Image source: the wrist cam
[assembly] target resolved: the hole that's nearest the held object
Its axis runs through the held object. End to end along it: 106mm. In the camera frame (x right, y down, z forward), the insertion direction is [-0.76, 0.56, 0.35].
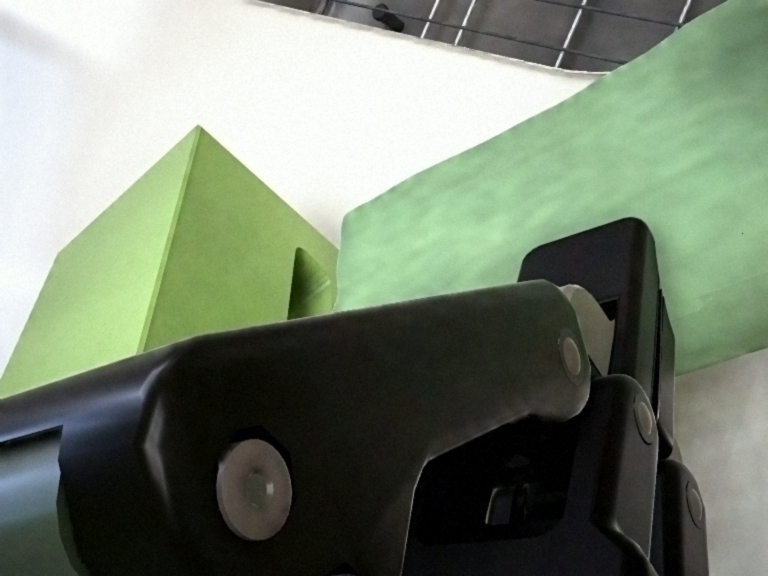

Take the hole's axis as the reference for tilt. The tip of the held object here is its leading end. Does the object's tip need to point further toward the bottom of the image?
Yes
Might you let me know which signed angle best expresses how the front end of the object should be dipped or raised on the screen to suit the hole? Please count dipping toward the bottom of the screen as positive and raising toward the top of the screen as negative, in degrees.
+9°
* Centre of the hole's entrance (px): (308, 355)
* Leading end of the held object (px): (335, 334)
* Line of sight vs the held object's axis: 64°
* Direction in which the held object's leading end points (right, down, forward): [-0.83, 0.42, 0.37]
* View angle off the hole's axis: 63°
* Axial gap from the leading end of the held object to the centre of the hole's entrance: 8.2 mm
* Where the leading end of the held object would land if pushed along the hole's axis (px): (307, 354)
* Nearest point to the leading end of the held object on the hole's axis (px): (336, 335)
